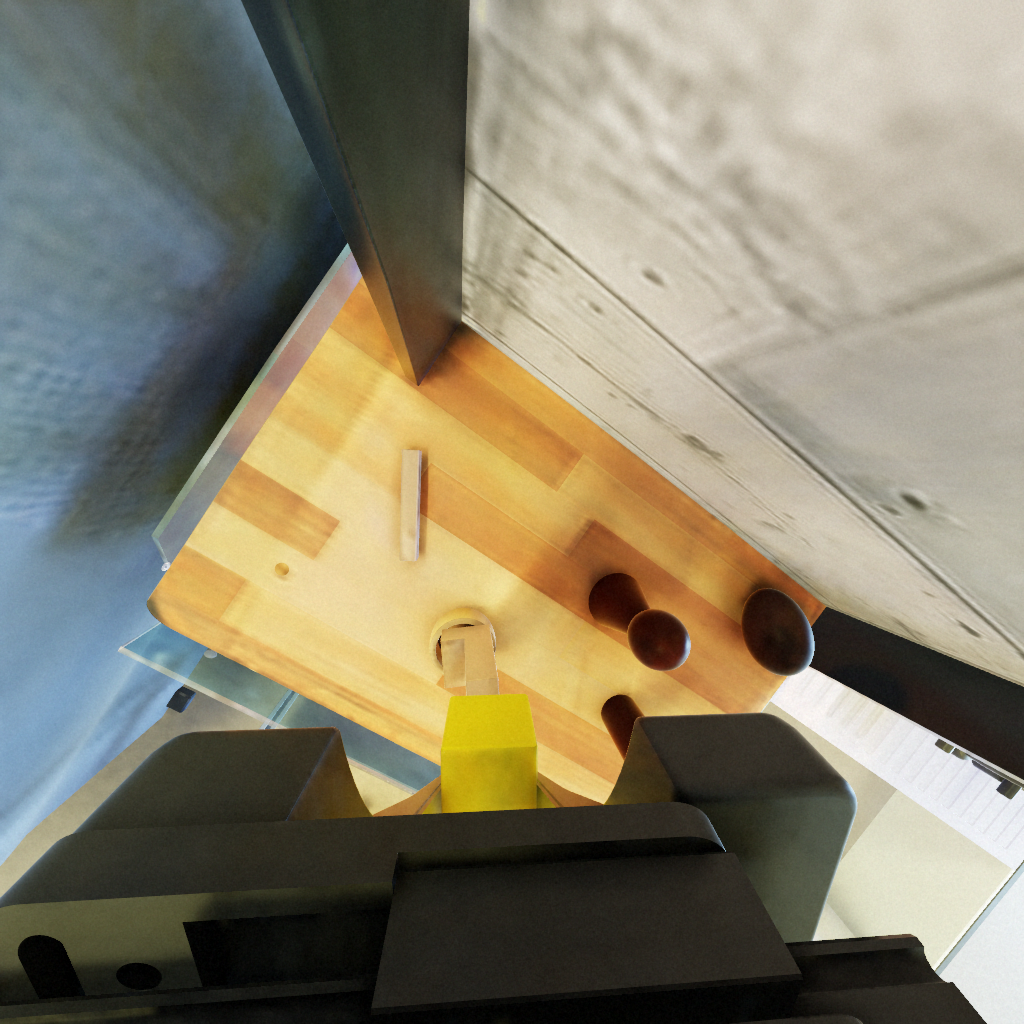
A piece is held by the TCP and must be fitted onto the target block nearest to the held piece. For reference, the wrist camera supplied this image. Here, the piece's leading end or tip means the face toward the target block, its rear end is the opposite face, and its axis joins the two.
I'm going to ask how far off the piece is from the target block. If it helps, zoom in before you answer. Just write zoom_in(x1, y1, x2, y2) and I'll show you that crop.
zoom_in(360, 610, 620, 870)
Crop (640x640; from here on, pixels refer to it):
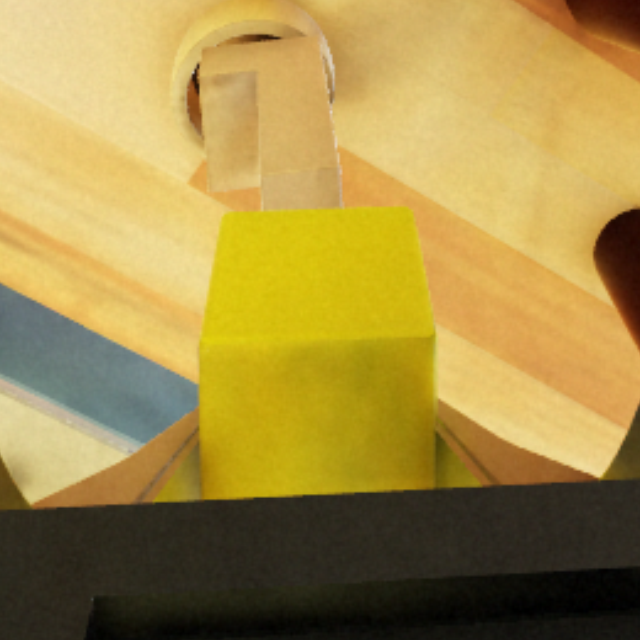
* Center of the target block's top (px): (303, 241)
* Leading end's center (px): (317, 392)
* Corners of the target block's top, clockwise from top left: (255, 175), (338, 163), (349, 305), (269, 317)
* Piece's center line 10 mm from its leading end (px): (318, 446)
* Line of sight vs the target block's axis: 36°
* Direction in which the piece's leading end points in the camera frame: [-0.06, -0.08, 0.99]
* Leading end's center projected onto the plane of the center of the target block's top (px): (304, 240)
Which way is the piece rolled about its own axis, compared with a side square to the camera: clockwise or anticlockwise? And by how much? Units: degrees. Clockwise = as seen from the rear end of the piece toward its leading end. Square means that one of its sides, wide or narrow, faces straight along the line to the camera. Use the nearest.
0°
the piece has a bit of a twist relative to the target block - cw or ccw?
cw
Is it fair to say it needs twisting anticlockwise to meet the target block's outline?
Yes
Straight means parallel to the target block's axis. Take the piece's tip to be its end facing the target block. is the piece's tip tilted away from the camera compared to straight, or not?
yes
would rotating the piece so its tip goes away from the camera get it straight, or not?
no
